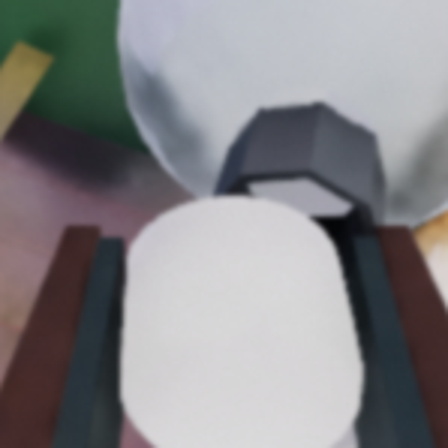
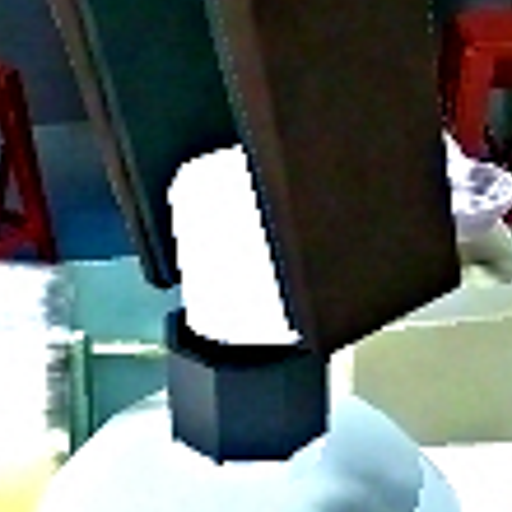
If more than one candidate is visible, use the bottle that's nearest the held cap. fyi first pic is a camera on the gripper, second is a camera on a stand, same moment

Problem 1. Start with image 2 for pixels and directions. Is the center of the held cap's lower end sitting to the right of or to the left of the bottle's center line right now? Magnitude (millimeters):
Right, 6 mm
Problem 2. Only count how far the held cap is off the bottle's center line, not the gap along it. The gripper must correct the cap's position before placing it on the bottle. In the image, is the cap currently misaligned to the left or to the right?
To the right
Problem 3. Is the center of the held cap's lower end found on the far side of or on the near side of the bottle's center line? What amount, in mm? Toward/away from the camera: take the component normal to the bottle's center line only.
Near side, 4 mm
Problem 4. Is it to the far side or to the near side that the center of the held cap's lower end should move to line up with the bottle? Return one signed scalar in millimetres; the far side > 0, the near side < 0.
+4
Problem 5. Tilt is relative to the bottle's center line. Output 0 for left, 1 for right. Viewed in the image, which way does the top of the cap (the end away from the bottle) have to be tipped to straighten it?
1
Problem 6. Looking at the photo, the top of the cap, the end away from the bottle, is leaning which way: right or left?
left
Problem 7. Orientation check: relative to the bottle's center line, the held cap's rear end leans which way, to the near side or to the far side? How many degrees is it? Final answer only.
Far side, 10°
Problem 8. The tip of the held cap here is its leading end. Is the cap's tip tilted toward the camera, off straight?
Yes.
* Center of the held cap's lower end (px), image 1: (232, 277)
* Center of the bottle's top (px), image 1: (292, 237)
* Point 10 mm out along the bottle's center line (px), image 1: (281, 294)
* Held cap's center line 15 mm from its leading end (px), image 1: (235, 375)
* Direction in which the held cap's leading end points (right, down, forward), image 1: [-0.01, -0.56, 0.83]
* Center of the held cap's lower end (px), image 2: (294, 303)
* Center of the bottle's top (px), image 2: (246, 326)
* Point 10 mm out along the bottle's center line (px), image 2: (244, 260)
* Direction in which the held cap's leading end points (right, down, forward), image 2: [0.16, 0.92, 0.36]
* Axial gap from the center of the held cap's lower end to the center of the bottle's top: 6 mm
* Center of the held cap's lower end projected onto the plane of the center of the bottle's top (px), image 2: (294, 341)
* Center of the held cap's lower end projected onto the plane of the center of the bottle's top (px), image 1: (240, 246)
